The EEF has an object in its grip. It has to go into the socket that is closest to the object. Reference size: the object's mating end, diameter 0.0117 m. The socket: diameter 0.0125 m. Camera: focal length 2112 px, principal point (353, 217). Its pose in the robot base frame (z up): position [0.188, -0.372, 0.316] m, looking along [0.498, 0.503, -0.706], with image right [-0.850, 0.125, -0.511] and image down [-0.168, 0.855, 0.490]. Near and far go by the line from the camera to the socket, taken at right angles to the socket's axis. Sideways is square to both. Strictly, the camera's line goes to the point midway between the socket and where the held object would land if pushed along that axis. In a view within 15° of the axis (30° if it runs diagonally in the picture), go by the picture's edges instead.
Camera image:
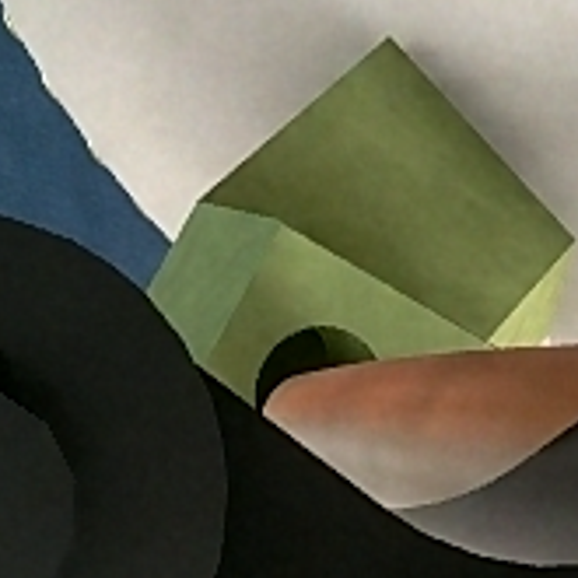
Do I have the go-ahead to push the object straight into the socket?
Not yet. Swing the object's tail end 6 deg toward the bottom of the picture, pivoting on its leading end. Shift the object 3.2 mm toward the top of the picture and 0.8 mm away from the viewer. Then push it straight in.

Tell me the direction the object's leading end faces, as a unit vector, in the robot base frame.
[0.74, 0.48, -0.47]

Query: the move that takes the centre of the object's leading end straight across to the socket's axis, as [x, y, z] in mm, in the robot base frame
[-1.1, -1.6, -2.6]

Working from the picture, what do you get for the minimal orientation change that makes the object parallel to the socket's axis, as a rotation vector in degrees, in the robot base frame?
[-4, 3, -4]

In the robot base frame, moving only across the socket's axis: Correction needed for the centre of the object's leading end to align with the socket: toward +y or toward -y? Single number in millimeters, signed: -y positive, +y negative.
1.6
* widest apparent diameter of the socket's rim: 136 px
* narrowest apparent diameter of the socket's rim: 127 px
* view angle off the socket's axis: 19 deg
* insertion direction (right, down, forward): [-0.31, -0.06, 0.95]
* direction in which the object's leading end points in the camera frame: [-0.33, 0.05, 0.94]
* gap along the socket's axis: 2.4 mm
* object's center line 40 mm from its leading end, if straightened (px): (460, 509)
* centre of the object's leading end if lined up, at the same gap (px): (327, 396)
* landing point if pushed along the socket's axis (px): (297, 420)
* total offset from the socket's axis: 3.3 mm
